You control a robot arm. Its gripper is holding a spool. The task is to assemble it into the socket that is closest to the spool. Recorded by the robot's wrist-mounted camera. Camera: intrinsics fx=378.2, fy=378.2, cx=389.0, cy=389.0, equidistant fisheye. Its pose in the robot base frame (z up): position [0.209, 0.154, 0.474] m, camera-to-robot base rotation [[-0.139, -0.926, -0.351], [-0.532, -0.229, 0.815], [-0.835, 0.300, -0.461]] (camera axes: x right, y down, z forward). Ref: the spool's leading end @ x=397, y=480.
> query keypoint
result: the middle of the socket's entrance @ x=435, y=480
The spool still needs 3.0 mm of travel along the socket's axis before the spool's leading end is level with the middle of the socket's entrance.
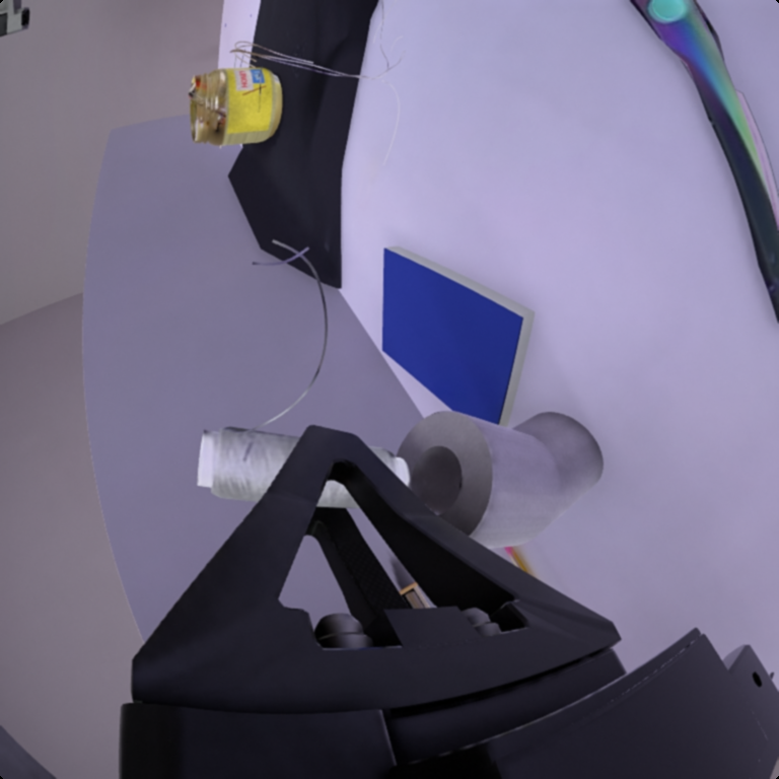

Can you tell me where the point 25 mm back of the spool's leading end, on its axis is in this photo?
x=319, y=473

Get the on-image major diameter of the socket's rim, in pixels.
70

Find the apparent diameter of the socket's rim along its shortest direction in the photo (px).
50

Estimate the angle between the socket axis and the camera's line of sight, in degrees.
45

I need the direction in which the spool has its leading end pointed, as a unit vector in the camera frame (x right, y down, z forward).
[0.86, 0.18, 0.48]

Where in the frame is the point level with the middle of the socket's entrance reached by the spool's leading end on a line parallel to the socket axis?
x=404, y=481

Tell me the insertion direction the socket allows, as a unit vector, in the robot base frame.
[-0.54, 0.00, -0.84]

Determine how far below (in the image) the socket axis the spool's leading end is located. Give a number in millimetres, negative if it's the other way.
1.5

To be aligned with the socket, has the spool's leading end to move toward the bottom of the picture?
No

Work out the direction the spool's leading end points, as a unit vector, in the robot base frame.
[-0.45, -0.11, -0.88]

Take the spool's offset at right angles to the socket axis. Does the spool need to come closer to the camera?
Yes.

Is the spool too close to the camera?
No.

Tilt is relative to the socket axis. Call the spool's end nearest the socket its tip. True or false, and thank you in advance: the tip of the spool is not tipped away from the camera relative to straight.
True

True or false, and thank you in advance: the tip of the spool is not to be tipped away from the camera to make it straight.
False

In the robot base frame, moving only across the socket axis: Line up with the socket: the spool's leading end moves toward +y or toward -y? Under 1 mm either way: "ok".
-y

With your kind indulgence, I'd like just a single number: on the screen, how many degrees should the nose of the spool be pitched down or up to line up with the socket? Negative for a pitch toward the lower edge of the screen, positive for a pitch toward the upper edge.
-3°

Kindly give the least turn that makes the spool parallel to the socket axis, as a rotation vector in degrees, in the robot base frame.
[5, 6, -3]

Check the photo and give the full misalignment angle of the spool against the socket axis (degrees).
9
